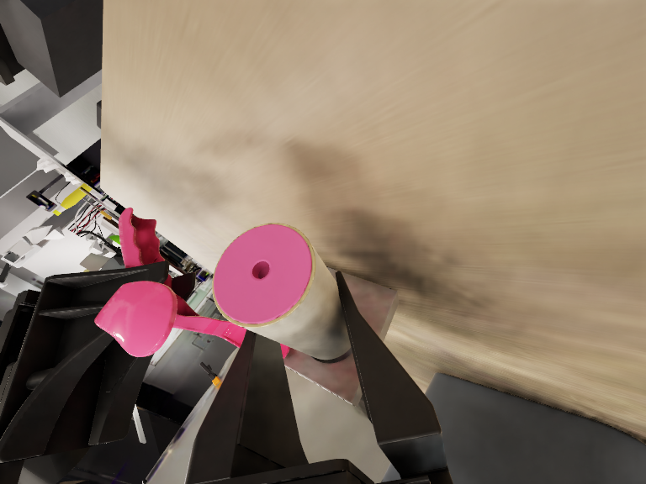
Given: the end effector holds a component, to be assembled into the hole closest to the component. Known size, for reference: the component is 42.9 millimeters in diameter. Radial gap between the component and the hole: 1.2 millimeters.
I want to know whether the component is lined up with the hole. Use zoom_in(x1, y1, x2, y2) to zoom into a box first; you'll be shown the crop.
zoom_in(180, 230, 410, 460)
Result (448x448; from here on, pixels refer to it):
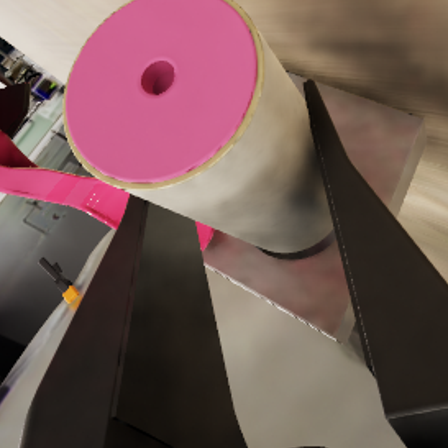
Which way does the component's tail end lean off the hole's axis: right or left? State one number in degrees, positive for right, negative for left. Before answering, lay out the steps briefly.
Leading end at [287, 186]
50 mm back along its center line: [240, 147]
If it were straight, that would be at [243, 127]
The difference has a component of 2.9 px left
At about 3.53 px/mm, that's 2.9 / 3.53 = 0.8 mm
Its tail end leans asin(0.8 / 50) = 1° that way, so its leading end points right
Answer: -1
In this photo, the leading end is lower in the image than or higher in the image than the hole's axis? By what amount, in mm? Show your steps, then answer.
Leading end at [287, 186], hole at [293, 197]
Gap along the axis ≈ 24.2 mm
Pushed straight in, it lands at [302, 207]
Its miss has a component of 10.4 px down in the image
Scale that way ≈ 2.63 px/mm
Offset = 10.4 / 2.63 = 4.0 mm
Answer: 4.0 mm lower
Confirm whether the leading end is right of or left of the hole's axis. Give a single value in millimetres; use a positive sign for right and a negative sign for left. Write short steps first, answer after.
Leading end at [287, 186], hole at [293, 197]
Gap along the axis ≈ 24.2 mm
Pushed straight in, it lands at [302, 207]
Its miss has a component of 8.8 px right
Scale that way ≈ 2.57 px/mm
Offset = 8.8 / 2.57 = 3.4 mm
Answer: 3.4
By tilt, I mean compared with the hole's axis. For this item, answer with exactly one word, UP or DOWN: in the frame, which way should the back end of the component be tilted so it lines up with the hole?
UP
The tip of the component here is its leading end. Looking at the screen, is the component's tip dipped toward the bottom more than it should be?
No
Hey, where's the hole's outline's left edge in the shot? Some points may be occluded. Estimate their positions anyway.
[237, 202]
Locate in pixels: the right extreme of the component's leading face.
[348, 180]
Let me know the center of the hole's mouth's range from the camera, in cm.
22.8 cm
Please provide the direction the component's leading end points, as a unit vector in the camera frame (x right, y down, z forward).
[0.27, 0.46, 0.85]
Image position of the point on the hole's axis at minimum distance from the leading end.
[277, 176]
